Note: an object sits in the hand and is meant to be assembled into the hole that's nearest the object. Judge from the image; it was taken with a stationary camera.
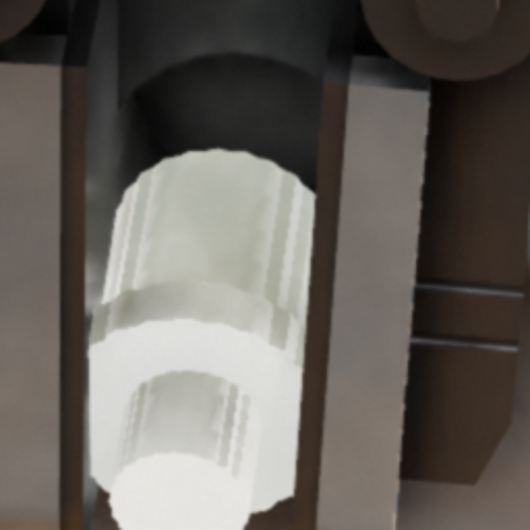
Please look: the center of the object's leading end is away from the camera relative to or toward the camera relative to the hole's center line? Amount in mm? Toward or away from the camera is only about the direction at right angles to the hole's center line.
away, 2 mm

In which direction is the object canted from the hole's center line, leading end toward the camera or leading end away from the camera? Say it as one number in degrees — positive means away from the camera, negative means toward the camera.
-13

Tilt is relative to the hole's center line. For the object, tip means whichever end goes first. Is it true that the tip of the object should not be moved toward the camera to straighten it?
Yes

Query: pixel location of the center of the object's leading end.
(223, 227)

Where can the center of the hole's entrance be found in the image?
(237, 177)

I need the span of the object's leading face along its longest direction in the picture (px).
219 px

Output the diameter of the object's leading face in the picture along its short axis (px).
165 px

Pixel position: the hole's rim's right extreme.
(373, 208)

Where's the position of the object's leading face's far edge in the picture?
(203, 307)

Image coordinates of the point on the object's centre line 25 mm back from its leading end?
(183, 474)

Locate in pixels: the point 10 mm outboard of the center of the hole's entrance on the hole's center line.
(222, 243)

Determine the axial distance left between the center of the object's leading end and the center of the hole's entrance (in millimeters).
4 mm

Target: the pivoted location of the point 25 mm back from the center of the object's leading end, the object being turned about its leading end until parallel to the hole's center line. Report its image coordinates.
(182, 401)

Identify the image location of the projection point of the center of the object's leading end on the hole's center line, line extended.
(232, 201)

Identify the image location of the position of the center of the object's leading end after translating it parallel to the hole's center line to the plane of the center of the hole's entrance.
(229, 203)
